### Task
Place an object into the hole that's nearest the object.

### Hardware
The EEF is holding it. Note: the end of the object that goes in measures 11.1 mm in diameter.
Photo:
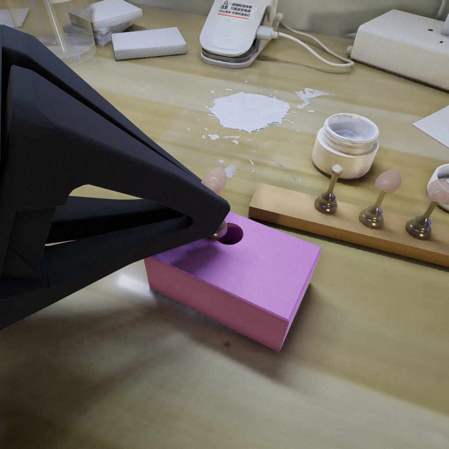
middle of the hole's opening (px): (228, 233)
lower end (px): (213, 229)
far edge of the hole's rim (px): (228, 222)
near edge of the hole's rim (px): (228, 244)
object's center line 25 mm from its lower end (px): (212, 181)
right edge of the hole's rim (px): (243, 234)
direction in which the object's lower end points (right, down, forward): [-0.02, 0.68, 0.73]

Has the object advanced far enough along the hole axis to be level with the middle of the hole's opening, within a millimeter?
yes
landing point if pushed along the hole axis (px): (213, 229)
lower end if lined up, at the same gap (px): (228, 232)
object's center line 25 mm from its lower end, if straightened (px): (214, 180)

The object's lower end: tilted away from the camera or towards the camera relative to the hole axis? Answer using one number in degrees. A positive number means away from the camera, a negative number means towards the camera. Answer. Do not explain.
1

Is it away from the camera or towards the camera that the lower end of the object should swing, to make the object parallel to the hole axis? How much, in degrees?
towards, 1 degree

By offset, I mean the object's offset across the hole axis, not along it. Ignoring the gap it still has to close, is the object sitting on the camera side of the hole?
No

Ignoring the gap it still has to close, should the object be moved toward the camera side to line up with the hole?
Yes

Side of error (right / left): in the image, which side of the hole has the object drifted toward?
Left
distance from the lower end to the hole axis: 6 mm
